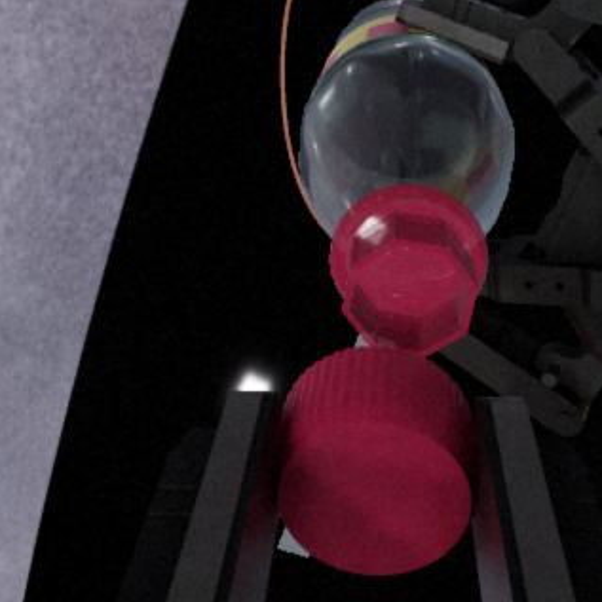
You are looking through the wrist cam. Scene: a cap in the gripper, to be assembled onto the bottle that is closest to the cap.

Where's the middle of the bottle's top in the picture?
(409, 300)
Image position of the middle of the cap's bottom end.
(376, 426)
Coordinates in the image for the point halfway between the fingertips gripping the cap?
(375, 471)
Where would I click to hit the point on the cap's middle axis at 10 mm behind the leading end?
(374, 471)
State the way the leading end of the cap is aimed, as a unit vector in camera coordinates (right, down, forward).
[0.06, -0.34, 0.94]
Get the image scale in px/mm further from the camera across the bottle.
4.9
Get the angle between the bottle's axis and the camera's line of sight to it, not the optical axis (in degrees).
29.2°
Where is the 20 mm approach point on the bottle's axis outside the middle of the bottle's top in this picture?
(412, 363)
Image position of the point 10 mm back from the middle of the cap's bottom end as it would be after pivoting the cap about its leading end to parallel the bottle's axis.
(374, 471)
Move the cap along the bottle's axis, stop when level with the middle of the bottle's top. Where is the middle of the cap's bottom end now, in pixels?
(378, 353)
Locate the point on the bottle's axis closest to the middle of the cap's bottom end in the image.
(412, 367)
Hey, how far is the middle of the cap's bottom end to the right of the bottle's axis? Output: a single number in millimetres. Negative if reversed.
-5.7
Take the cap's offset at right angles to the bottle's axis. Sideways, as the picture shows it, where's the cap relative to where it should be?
Too far left
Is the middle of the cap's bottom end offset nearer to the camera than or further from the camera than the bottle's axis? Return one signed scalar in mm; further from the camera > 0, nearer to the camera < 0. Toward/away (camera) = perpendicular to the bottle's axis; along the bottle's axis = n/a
+11.2
